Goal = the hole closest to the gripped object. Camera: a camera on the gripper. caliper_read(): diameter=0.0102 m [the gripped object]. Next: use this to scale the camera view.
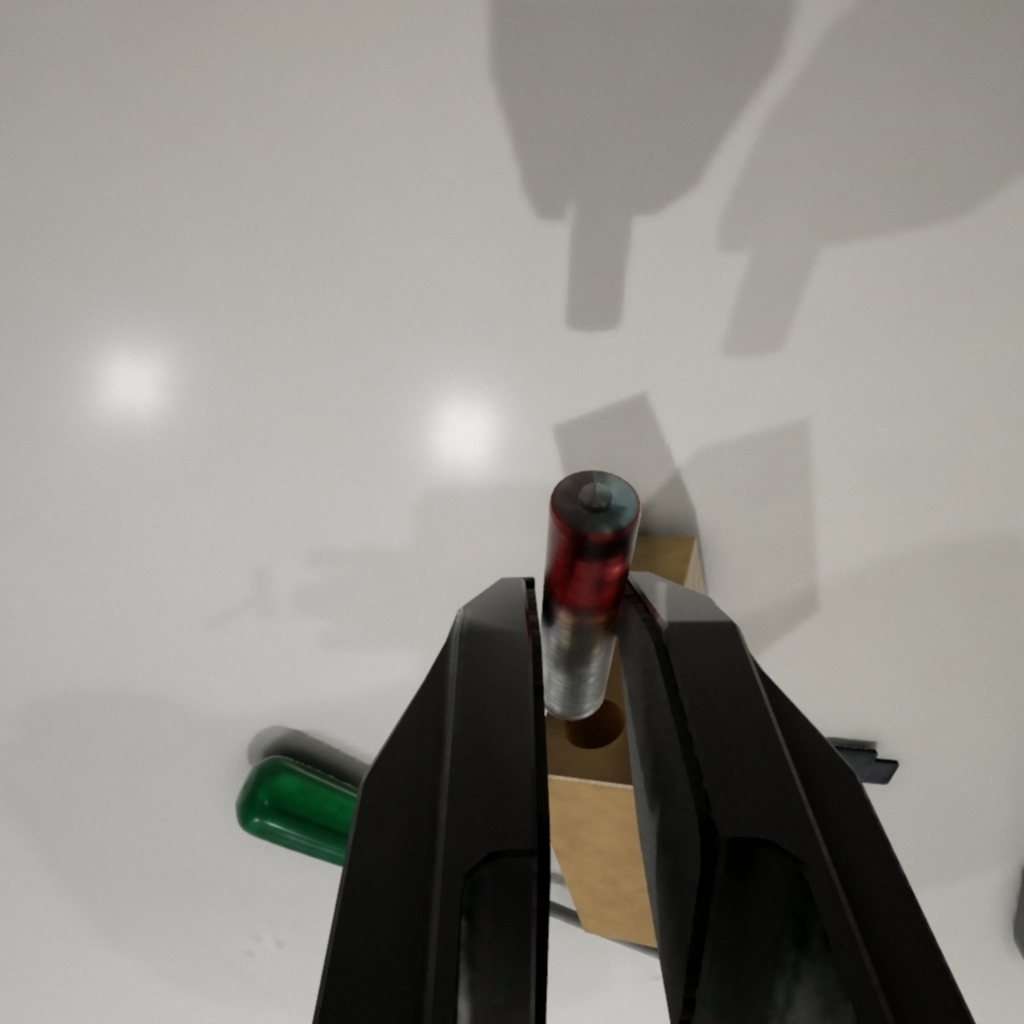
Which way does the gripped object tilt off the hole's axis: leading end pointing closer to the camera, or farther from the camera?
Farther
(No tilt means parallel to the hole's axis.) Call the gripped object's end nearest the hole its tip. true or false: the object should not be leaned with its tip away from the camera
true
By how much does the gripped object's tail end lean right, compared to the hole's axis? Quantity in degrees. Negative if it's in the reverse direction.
12
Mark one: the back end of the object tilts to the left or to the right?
right
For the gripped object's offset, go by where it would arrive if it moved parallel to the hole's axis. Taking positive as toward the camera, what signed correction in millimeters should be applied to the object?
-8.4 mm
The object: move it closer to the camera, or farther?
Farther
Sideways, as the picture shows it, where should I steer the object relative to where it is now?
Further right
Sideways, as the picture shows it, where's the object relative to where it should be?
Too far left
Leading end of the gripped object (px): (570,691)
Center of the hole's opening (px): (593,723)
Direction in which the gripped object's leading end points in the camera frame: [-0.01, 0.66, 0.75]
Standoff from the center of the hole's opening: 17.7 mm
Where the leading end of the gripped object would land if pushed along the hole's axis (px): (592,765)
